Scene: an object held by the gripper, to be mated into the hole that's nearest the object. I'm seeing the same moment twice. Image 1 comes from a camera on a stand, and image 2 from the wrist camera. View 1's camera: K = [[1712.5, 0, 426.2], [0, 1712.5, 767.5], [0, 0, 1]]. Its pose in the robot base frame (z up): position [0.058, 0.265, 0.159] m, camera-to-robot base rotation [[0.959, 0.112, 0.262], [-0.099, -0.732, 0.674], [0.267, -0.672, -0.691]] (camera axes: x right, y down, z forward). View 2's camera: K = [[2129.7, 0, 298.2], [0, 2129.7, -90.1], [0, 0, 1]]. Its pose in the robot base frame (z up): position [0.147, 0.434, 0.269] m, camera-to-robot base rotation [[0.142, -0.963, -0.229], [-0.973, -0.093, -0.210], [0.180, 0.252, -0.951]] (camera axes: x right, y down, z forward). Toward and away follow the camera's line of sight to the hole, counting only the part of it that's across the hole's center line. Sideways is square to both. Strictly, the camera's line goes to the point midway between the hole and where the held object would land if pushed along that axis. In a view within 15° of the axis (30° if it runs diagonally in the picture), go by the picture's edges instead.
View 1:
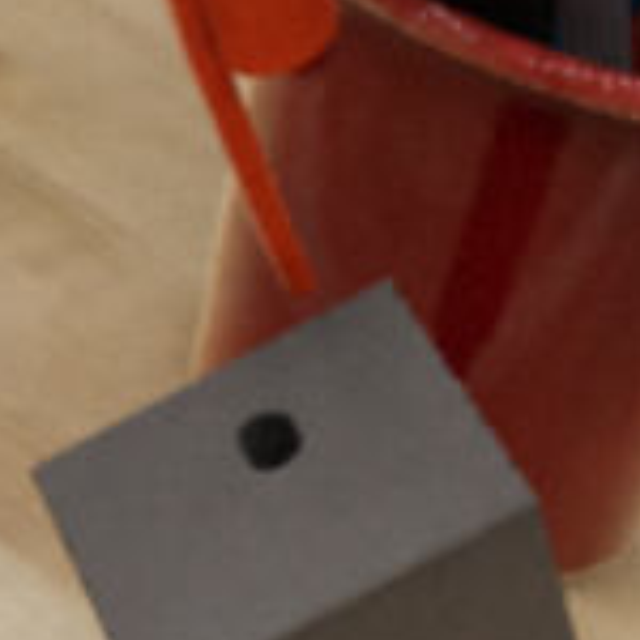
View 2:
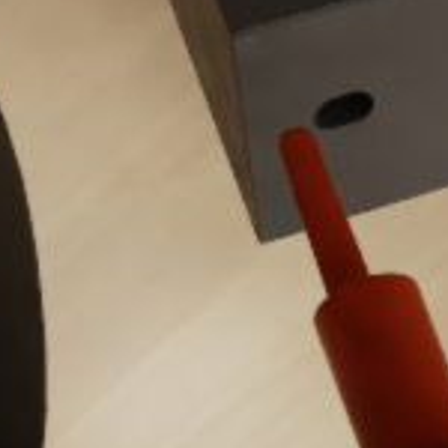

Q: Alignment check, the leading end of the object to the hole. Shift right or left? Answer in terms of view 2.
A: Right

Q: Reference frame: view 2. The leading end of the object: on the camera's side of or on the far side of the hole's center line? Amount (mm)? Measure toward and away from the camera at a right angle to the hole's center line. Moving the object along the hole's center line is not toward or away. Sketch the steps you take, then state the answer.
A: View 2: leading end at x=292, y=132, hole at x=344, y=110
View 1: leading end at x=302, y=290, hole at x=270, y=440
Let g be the gap along the axis, d the offset away from view 2's camera, and s the offset to the right in view 2
s ≈ -5.4 mm
In view 2 it looks 0.1 mm out along the axis: 0.82 g + 0.57 d + 0.01 s = 0.1
In view 1 it looks 7.8 mm across the axis (right is positive): -0.97 d + 0.23 s = 7.8
Solving: g = 6.7 mm, d = -9.3 mm
Answer: Camera's side, 9.3 mm
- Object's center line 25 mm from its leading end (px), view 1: x=201, y=40
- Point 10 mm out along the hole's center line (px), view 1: x=232, y=362
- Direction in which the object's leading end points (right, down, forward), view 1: [0.22, 0.47, 0.86]
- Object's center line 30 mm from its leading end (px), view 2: x=394, y=406
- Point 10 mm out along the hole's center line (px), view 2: x=377, y=189
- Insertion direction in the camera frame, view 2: [-0.31, -0.70, 0.64]
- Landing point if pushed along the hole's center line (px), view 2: x=271, y=80
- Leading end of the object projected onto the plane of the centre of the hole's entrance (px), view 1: x=323, y=342

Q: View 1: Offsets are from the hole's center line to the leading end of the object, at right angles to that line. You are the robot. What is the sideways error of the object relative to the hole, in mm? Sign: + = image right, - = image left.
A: +7.5 mm

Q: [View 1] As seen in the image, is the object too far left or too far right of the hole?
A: Too far right
